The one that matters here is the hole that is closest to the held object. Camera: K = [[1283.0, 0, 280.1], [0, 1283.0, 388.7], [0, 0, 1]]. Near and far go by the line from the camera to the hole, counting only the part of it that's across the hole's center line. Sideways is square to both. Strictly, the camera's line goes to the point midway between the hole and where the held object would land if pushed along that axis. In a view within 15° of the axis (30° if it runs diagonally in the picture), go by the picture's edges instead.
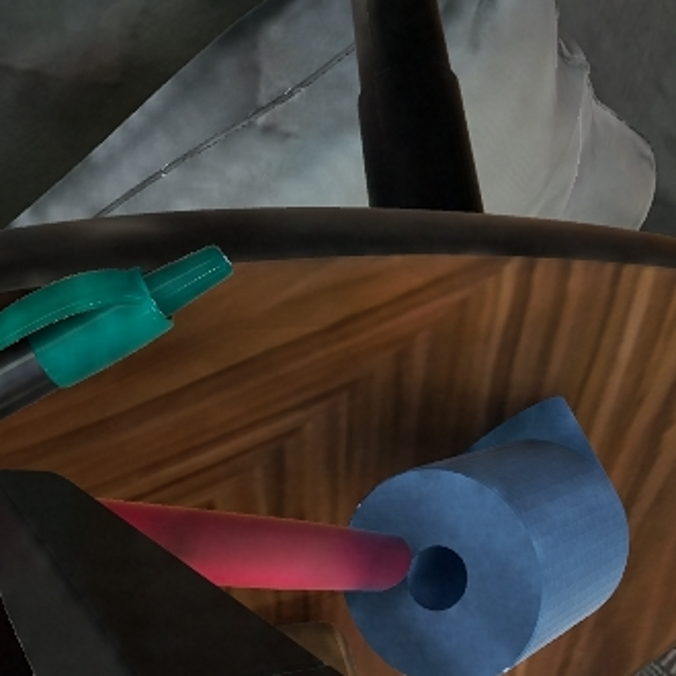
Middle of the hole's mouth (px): (436, 578)
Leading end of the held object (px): (394, 560)
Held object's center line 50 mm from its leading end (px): (188, 543)
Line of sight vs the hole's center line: 27°
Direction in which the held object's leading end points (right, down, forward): [0.60, 0.15, 0.79]
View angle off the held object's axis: 32°
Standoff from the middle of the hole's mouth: 2 mm
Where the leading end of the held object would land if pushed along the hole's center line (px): (399, 559)
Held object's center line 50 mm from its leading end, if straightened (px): (216, 633)
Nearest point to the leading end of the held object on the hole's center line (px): (432, 580)
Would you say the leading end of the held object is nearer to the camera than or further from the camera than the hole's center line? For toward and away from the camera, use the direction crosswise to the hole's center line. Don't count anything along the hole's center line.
Further
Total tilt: 14°
